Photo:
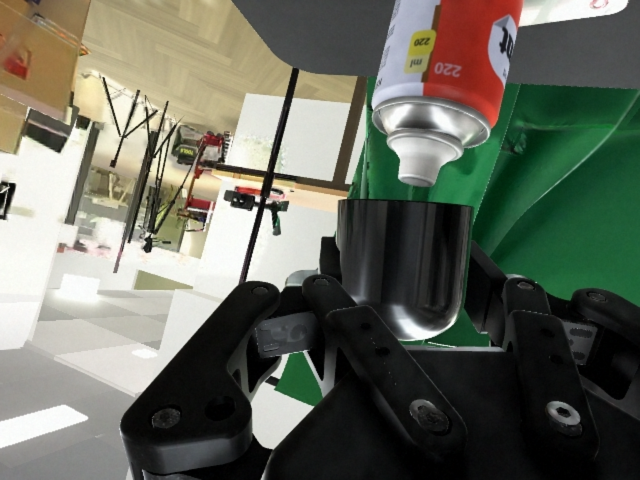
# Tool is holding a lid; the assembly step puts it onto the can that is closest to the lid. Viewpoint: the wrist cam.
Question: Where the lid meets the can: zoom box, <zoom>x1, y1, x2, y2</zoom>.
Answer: <zoom>270, 130, 510, 370</zoom>
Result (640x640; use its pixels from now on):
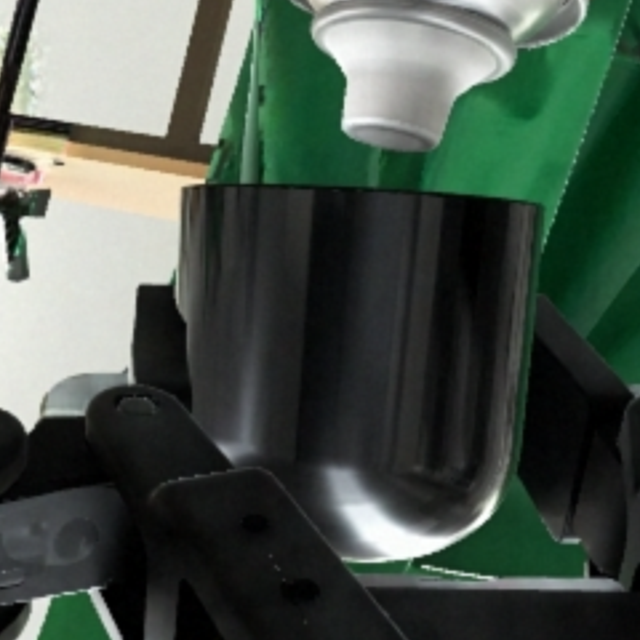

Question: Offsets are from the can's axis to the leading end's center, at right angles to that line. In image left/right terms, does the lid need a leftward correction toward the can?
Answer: No

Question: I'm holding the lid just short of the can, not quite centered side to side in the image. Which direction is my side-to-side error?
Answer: Leftward.

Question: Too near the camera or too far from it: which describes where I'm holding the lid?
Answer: Too near the camera.

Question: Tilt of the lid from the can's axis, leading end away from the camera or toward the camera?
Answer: toward

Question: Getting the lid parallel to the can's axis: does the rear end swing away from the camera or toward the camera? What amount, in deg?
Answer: toward, 8°

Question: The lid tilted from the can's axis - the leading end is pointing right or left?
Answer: left

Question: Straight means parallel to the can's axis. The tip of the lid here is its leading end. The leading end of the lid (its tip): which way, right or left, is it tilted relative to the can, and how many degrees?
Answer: Left, 9°

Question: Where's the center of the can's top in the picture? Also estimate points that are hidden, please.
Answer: (388,139)

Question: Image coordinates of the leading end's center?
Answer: (356,197)

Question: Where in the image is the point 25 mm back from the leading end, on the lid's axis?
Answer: (344,361)

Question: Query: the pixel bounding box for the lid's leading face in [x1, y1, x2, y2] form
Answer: [180, 183, 544, 209]

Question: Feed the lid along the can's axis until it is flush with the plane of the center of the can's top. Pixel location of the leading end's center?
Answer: (374,121)
